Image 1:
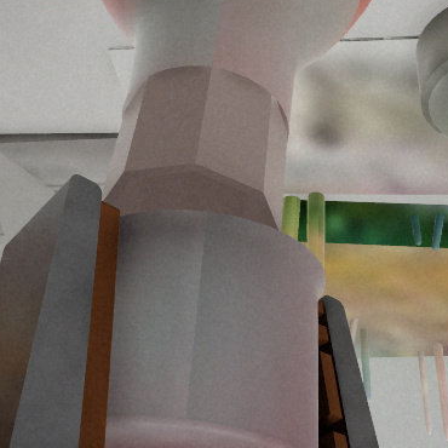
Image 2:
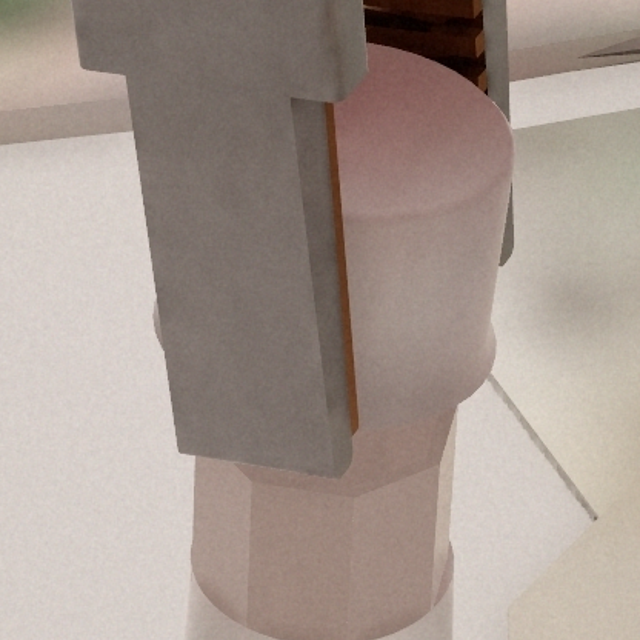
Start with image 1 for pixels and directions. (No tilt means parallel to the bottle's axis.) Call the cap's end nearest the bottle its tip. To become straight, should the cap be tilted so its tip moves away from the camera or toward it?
It should be tilted so its tip moves away from the camera.
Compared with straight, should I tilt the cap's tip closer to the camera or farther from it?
Farther from the camera.
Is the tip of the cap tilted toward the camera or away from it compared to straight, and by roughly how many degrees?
Toward the camera, 5°
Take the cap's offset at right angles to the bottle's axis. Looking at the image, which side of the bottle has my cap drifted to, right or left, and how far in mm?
Right, 2.3 mm
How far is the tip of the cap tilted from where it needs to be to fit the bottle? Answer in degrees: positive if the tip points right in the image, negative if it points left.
-2°
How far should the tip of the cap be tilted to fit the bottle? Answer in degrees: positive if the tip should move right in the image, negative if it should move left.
+2°
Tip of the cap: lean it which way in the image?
Right
